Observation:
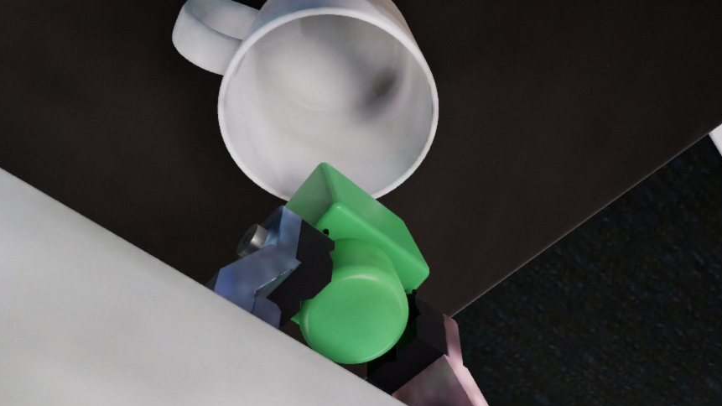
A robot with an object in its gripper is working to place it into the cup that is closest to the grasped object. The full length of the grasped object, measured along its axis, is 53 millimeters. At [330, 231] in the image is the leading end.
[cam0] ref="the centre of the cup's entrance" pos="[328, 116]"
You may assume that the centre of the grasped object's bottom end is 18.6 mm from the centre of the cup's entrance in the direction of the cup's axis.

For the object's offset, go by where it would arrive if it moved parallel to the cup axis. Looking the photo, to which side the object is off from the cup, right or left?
Right

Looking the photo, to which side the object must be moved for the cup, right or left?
Left

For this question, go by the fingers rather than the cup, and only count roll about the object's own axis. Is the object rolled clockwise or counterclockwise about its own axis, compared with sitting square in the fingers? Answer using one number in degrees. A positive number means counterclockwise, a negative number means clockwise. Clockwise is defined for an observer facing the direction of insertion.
-1

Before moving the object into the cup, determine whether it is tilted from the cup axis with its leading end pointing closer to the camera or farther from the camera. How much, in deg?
Farther, 14°

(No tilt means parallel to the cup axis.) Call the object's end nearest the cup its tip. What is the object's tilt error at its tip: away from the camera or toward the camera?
The tip is off by 14° away from the camera.

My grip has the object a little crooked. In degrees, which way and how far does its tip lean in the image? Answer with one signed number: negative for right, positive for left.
7°

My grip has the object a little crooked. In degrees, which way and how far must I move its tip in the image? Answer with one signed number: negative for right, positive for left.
-7°

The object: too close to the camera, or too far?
Too far

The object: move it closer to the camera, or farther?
Closer
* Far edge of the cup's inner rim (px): [326, 202]
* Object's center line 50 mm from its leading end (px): [354, 313]
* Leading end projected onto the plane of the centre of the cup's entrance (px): [331, 196]
